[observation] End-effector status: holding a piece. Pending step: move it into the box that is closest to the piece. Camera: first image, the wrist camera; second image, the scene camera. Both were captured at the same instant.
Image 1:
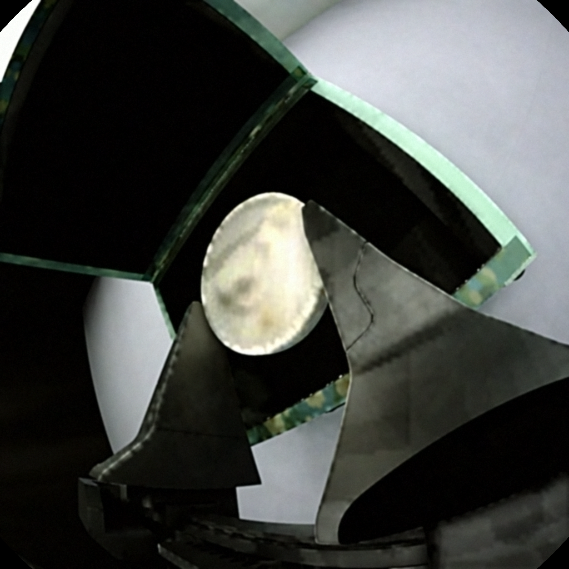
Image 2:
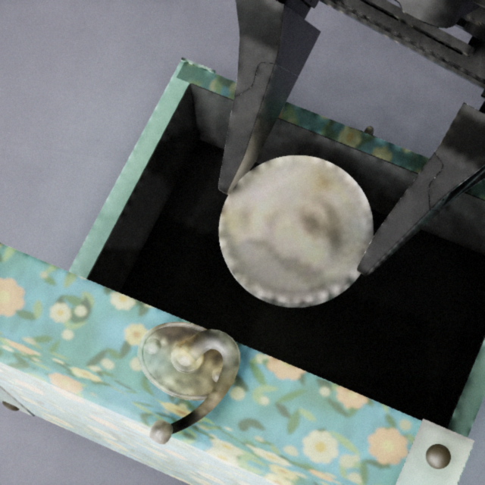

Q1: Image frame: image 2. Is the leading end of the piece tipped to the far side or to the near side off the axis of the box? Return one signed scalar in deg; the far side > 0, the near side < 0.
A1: 5
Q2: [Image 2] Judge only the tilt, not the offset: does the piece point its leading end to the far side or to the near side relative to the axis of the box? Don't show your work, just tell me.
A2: far side
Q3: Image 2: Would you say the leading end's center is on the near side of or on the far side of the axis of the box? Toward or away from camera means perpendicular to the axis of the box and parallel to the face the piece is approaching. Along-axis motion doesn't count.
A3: far side
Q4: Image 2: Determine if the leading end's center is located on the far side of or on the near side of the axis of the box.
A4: far side
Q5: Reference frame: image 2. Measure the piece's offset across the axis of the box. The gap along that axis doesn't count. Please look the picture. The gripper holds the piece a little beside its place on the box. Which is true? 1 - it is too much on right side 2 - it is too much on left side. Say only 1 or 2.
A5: 2
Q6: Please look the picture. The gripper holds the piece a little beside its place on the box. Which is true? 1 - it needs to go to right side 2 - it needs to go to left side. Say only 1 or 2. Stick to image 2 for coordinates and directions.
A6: 1
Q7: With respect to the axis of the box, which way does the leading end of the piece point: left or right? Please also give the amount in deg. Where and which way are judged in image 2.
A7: right, 4°
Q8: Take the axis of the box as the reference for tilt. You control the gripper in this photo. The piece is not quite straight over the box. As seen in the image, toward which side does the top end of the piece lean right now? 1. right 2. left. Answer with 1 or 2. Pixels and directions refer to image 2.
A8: 2
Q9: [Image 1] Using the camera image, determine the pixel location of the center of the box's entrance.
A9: [261, 271]
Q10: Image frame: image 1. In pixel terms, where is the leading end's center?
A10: [265, 274]
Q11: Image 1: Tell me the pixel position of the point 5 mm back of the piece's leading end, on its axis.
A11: [256, 271]
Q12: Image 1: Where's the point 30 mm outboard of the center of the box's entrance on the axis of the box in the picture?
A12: [203, 263]
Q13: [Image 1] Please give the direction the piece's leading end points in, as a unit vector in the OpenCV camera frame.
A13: [0.60, 0.15, 0.78]
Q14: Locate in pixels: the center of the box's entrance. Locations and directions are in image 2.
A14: [303, 264]
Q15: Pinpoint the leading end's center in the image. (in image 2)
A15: [297, 234]
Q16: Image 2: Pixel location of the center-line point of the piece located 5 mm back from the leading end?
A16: [296, 230]
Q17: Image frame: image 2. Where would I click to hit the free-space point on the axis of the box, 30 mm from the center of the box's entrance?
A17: [303, 235]
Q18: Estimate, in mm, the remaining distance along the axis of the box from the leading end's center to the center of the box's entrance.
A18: 8.4 mm
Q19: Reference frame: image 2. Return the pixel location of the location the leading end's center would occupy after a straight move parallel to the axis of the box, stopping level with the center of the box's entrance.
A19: [296, 242]
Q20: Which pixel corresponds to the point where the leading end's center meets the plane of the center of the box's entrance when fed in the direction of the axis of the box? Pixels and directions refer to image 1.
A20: [279, 276]
